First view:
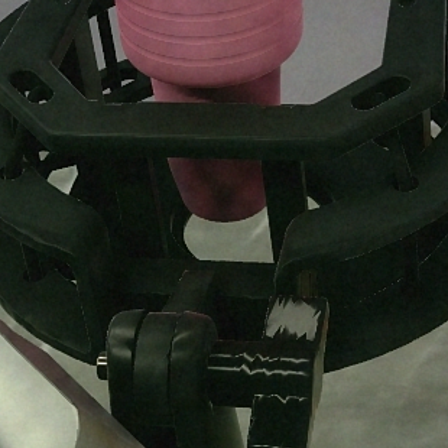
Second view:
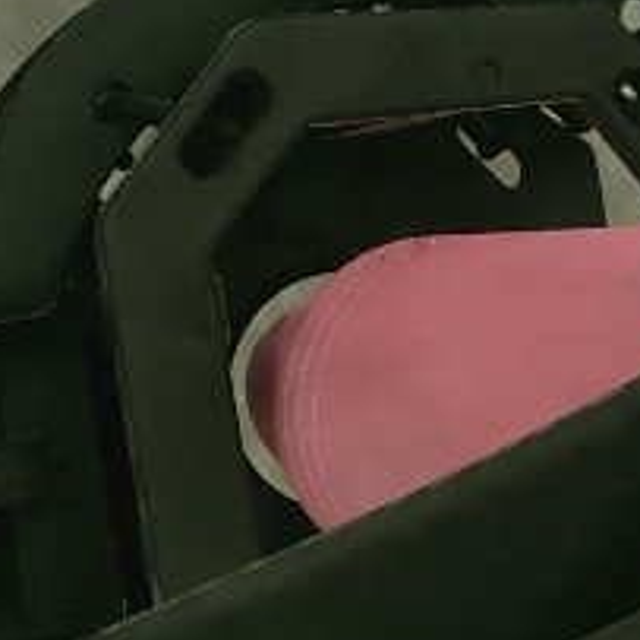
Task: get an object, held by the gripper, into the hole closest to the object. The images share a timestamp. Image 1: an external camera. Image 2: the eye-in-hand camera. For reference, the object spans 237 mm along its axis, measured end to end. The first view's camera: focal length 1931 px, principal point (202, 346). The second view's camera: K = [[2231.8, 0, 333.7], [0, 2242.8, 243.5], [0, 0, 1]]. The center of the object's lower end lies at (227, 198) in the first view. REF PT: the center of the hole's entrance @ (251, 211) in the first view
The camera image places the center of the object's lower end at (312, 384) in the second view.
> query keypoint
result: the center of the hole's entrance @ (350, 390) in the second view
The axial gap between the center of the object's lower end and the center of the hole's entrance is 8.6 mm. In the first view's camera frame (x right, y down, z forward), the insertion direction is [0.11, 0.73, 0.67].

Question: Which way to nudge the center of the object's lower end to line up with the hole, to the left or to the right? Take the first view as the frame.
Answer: right
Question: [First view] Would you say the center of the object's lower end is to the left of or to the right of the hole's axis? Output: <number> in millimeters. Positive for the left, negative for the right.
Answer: 4
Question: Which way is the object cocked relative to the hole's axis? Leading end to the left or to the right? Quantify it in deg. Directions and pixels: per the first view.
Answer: 1.4° left
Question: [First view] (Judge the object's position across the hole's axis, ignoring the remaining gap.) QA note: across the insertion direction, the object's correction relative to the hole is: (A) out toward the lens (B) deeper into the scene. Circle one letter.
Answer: B
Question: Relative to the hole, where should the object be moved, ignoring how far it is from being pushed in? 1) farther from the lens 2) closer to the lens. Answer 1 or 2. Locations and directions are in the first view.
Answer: 1
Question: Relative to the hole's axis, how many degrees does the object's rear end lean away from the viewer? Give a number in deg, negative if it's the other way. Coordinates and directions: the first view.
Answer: 0.5
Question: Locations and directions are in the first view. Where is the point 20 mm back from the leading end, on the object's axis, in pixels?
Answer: (219, 110)
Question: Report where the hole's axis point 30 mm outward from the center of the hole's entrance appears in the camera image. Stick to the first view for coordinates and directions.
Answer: (236, 82)
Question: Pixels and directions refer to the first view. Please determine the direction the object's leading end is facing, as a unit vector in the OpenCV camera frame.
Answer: [0.08, 0.74, 0.66]
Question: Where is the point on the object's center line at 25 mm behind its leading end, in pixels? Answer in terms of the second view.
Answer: (390, 398)
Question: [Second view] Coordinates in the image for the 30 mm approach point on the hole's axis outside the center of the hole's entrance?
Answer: (441, 402)
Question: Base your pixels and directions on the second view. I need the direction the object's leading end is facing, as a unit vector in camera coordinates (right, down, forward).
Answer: [-0.32, 0.00, 0.95]
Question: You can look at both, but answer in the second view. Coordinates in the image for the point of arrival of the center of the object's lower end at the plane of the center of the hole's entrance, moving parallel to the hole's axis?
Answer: (289, 381)
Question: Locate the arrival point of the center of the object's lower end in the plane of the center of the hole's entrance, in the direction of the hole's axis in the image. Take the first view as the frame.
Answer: (232, 234)
